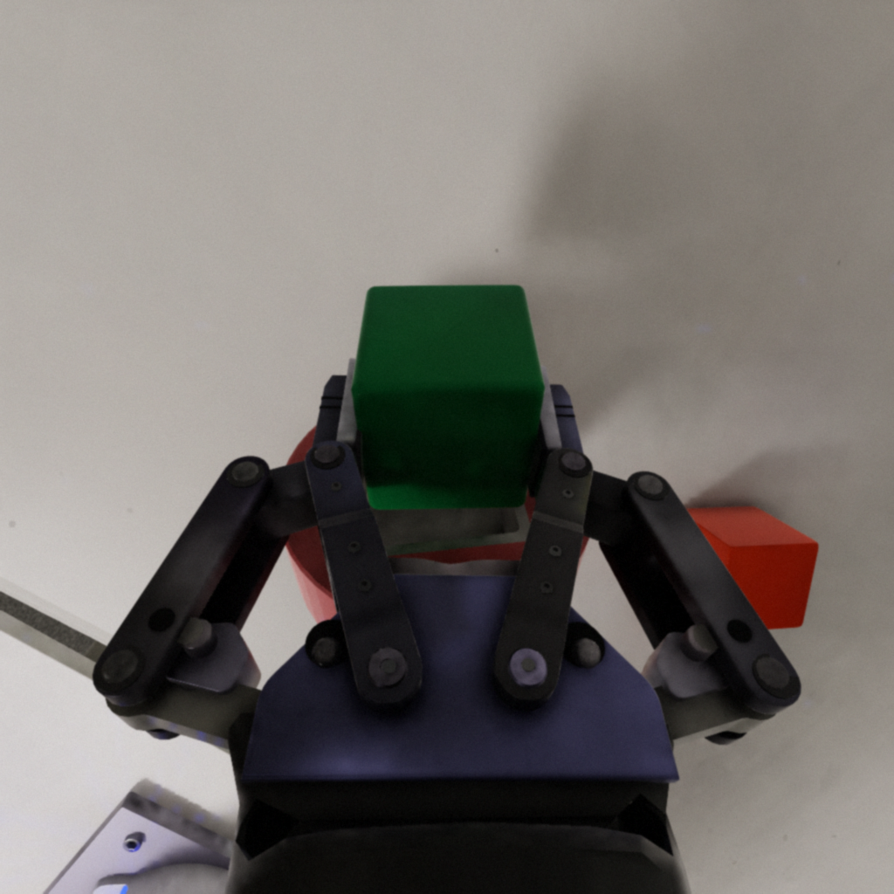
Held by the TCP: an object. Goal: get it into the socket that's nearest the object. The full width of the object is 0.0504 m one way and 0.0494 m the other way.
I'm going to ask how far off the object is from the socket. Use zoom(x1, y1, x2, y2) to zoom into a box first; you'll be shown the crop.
zoom(290, 160, 680, 550)
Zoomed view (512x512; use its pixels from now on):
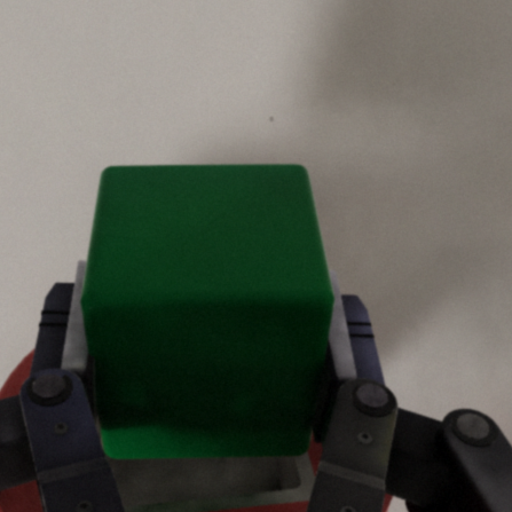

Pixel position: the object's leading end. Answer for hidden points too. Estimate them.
[205, 384]

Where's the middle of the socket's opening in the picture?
[192, 421]

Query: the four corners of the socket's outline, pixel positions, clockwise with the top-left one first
[97, 363], [265, 349], [303, 488], [104, 508]

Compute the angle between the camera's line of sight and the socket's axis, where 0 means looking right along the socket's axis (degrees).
41°

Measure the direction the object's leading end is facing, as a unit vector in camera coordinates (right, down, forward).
[0.00, 0.69, 0.72]

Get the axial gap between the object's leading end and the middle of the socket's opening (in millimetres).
13.1 mm

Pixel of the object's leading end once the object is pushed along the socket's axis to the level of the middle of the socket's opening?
[204, 417]

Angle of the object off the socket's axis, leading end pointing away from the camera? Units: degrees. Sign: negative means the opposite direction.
1

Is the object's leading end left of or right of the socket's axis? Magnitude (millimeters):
right, 3.2 mm

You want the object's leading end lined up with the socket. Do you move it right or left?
left

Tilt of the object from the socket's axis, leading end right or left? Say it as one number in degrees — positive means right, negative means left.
1

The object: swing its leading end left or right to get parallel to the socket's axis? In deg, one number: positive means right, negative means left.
-1

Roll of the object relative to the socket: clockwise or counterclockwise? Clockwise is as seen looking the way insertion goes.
clockwise
